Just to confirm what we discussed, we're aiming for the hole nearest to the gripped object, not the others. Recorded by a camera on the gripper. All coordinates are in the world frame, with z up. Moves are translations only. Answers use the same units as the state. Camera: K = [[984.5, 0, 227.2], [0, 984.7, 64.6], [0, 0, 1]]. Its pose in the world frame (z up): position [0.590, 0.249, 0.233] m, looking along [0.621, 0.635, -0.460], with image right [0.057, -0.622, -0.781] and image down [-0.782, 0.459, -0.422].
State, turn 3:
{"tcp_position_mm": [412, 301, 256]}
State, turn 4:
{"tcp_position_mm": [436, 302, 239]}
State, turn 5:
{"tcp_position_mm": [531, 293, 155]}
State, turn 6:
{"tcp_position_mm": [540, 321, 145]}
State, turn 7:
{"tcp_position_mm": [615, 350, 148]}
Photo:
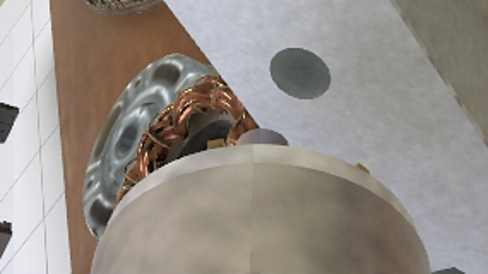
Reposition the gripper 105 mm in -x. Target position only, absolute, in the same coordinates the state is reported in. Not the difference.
[510, 350, 148]

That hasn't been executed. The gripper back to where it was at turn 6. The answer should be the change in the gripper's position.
[-75, -29, -3]
